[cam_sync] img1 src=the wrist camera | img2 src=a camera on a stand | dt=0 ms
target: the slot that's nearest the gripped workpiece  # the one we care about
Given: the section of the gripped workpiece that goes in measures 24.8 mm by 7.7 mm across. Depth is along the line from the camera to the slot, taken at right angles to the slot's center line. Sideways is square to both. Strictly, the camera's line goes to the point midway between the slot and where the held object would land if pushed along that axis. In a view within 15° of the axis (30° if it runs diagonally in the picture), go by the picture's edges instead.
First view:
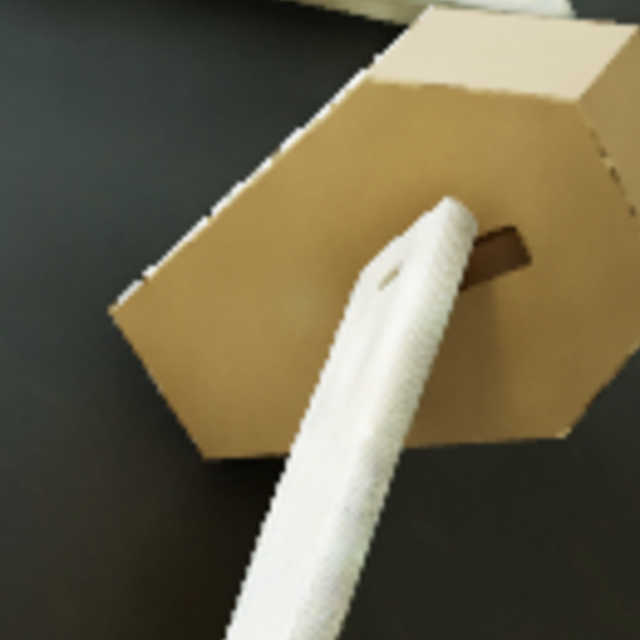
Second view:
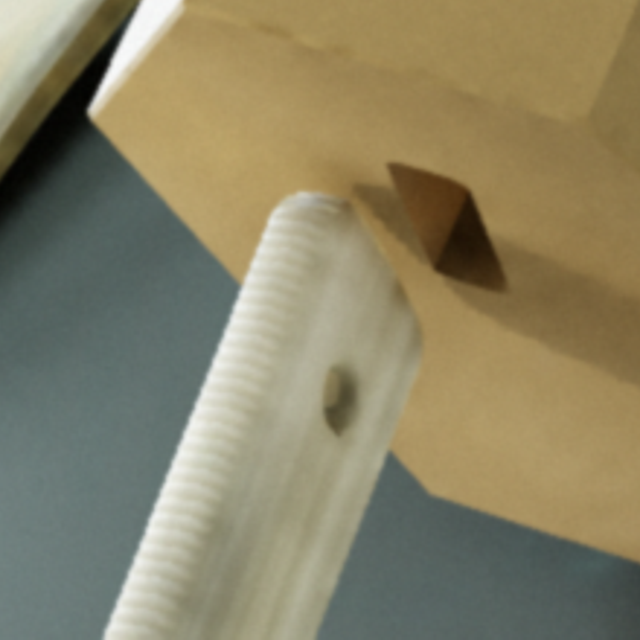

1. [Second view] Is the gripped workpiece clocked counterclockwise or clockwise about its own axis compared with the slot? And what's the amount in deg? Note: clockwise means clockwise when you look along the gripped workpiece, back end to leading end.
13 deg counterclockwise
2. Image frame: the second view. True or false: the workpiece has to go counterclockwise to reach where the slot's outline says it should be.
False.
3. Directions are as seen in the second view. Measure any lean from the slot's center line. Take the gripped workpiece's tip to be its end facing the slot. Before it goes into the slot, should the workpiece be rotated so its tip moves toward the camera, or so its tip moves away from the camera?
It should be rotated so its tip moves toward the camera.
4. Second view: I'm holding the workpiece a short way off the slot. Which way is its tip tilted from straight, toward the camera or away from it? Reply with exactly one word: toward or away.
away
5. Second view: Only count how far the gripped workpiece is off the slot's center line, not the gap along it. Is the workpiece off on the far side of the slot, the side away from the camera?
Yes
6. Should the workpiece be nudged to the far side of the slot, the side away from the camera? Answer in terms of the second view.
No
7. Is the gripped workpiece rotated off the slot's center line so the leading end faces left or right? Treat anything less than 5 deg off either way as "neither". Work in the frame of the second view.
neither
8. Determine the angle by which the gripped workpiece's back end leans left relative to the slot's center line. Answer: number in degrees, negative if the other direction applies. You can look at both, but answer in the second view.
-1
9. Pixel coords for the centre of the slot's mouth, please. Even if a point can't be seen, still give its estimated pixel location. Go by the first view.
(467, 265)
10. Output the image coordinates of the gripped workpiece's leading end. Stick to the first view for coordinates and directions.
(421, 242)
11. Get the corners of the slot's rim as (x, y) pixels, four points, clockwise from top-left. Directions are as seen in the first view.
(401, 267), (514, 221), (536, 262), (423, 305)
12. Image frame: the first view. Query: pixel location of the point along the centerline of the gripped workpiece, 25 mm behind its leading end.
(392, 312)
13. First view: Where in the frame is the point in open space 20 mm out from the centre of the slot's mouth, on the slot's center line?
(422, 319)
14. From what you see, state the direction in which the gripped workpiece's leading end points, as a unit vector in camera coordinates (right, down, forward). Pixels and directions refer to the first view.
[0.32, -0.67, 0.67]
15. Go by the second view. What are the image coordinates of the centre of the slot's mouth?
(450, 229)
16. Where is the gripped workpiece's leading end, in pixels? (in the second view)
(362, 255)
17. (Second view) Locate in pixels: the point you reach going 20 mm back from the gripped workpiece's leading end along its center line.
(290, 425)
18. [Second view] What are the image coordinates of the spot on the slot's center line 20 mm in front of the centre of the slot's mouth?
(367, 416)
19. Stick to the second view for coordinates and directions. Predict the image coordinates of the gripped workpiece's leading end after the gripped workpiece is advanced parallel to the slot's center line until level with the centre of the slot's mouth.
(377, 222)
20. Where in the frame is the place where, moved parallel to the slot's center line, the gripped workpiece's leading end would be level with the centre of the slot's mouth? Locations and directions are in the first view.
(429, 232)
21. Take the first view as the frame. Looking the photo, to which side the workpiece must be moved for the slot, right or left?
Right
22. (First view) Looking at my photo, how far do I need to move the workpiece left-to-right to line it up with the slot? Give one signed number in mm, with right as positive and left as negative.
+9.2 mm
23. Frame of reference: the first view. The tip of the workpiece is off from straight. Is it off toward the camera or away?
away
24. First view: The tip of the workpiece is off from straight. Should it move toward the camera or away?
toward
